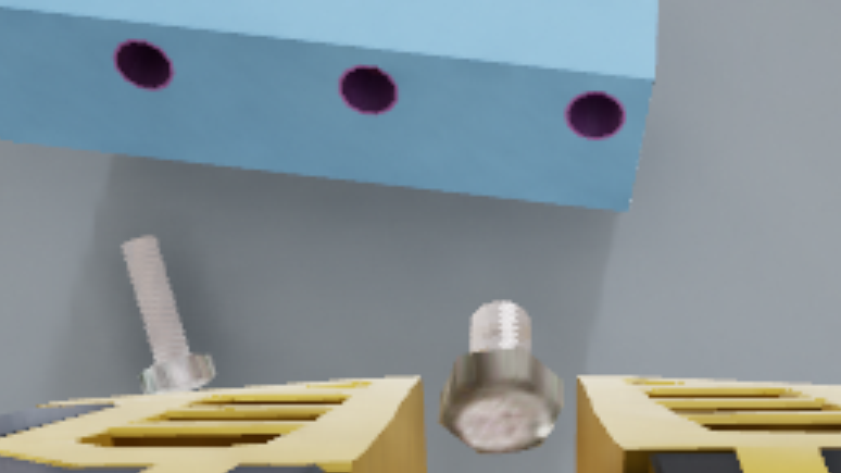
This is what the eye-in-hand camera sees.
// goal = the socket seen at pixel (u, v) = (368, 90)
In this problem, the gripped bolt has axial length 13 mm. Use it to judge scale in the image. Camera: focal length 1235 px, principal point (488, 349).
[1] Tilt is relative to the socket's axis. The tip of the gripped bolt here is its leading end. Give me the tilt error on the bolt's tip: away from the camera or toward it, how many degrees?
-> Away from the camera, 6°

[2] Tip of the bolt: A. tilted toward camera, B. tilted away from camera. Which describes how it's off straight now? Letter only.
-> B

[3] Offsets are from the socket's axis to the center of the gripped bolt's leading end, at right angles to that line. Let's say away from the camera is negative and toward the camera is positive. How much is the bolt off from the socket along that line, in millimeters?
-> +6.6 mm

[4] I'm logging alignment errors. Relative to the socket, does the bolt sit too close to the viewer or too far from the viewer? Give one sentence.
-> It sits too close to the viewer.

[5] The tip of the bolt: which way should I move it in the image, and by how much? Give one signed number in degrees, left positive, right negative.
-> -5°

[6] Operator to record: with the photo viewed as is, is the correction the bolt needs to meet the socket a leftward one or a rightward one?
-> Leftward

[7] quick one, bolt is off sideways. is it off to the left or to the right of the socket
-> to the right
